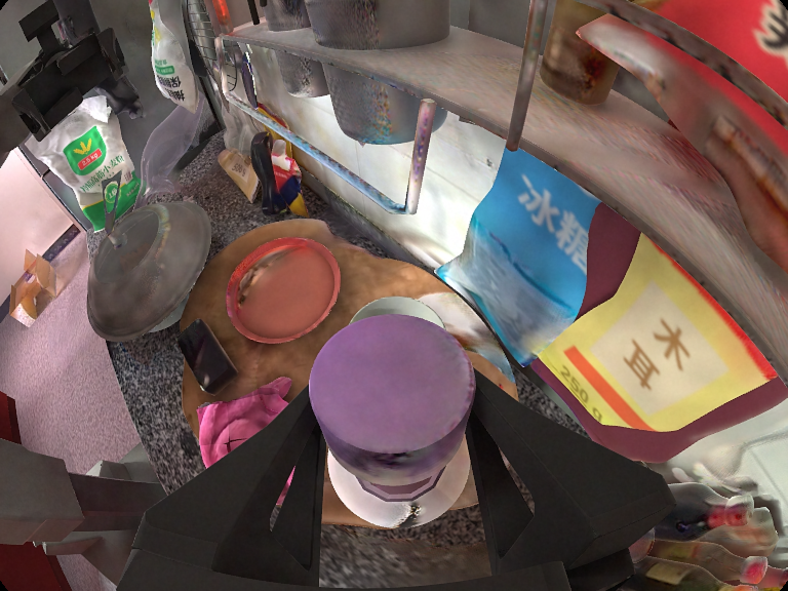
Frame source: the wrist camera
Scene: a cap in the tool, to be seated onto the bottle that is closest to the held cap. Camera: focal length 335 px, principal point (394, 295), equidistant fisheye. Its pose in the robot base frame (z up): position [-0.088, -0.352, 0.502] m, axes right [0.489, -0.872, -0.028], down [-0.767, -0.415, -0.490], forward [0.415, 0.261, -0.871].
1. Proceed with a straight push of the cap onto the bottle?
No. Swing the cap's tail end 16.3 degrees down in the image, pivoting on its leading end. Shift the cap 0.8 mm right and 12.0 mm down in the image. Then push it straight on.

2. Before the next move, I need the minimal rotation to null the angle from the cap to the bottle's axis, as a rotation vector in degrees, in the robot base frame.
[8, -14, 0]

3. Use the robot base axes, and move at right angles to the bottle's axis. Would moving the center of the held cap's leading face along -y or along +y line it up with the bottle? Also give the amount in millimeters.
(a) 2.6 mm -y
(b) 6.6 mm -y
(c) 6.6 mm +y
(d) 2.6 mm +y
b

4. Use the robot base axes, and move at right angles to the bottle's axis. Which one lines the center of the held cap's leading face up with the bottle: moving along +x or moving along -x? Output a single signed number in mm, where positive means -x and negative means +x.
+10.1

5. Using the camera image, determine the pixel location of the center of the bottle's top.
(398, 455)

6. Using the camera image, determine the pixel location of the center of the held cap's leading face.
(393, 417)

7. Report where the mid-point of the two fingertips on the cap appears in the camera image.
(391, 387)

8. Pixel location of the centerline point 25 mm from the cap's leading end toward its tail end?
(391, 379)

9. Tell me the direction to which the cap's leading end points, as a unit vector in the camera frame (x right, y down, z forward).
[0.02, 0.72, 0.70]

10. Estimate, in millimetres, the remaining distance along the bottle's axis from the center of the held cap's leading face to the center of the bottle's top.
Hard to tell from nearly end-on: roughly 29 to 45 mm. A side view would settle it.

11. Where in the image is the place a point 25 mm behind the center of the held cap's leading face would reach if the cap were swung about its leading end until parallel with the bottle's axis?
(391, 403)

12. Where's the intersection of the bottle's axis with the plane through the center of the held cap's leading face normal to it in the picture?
(396, 451)

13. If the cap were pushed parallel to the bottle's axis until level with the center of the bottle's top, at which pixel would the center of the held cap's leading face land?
(396, 428)

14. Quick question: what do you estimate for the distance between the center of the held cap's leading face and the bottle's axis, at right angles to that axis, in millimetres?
12.1 mm
